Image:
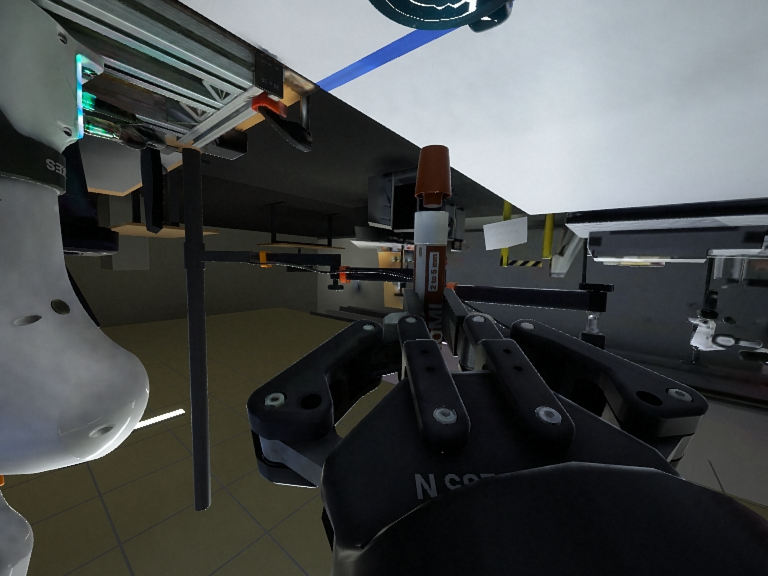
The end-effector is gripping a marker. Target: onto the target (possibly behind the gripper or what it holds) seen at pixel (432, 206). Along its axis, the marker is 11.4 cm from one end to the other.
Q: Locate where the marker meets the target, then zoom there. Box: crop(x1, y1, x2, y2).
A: crop(390, 190, 490, 290)
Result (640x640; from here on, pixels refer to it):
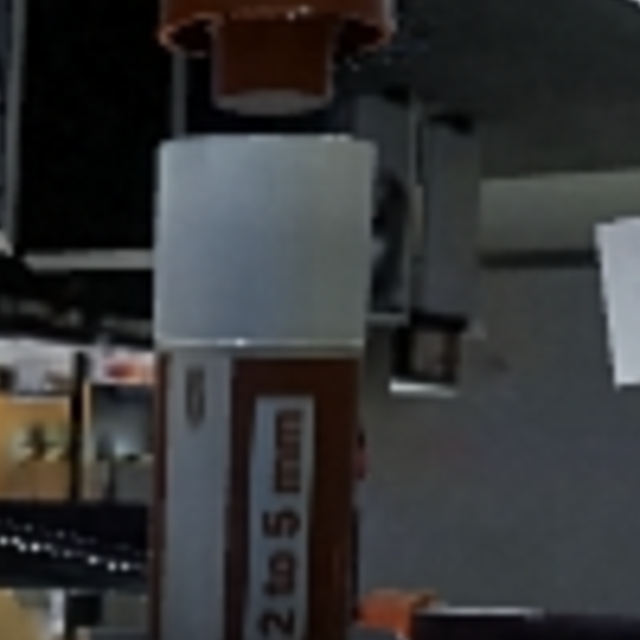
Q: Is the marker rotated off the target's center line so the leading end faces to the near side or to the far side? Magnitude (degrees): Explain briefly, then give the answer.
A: If it were straight, the marker would be seen about 80° from end-on
It's seen about 86° from end-on
Its tail end leans 86 - 80 = 6° to the far side, so its leading end points to the near side
Answer: 6 deg to the near side
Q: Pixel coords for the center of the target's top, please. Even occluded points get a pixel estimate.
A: (272,103)
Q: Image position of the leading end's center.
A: (266,142)
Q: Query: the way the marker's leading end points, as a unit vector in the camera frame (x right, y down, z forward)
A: [0.01, -0.98, -0.18]
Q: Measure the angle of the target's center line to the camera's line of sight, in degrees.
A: 79
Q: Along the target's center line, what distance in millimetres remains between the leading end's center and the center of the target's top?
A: 2.3 mm
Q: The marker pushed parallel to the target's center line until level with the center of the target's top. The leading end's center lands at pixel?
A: (267,114)
